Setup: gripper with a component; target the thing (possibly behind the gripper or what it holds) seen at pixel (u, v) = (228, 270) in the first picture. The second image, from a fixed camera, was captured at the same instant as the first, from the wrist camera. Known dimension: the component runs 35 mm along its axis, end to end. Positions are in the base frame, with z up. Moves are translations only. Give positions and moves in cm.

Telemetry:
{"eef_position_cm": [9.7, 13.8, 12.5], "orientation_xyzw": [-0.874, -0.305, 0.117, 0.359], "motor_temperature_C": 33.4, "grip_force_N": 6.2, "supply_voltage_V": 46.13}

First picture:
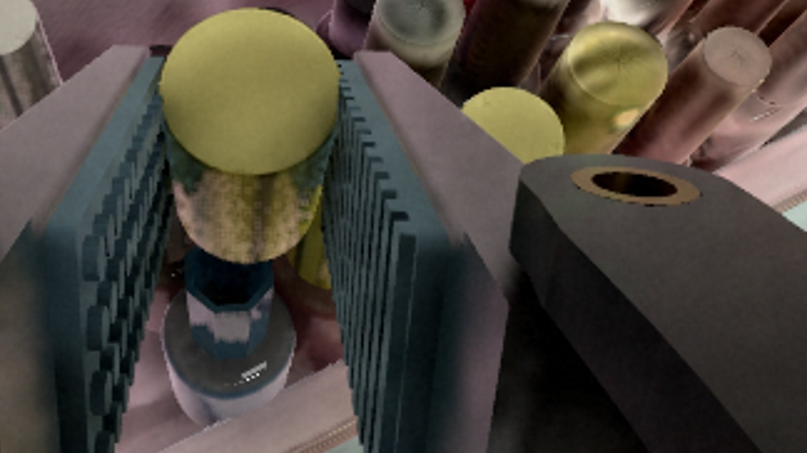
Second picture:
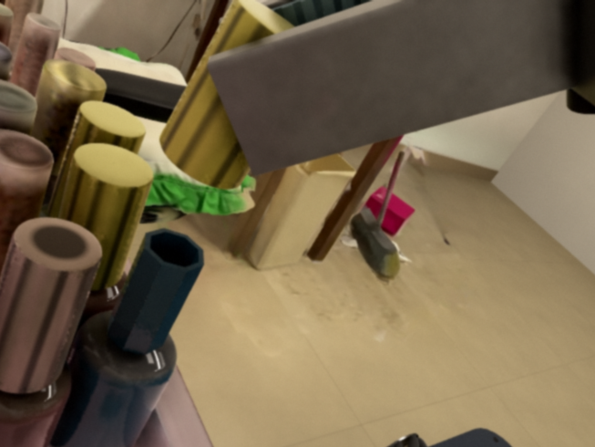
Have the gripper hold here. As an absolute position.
[9.7, 13.8, 12.5]
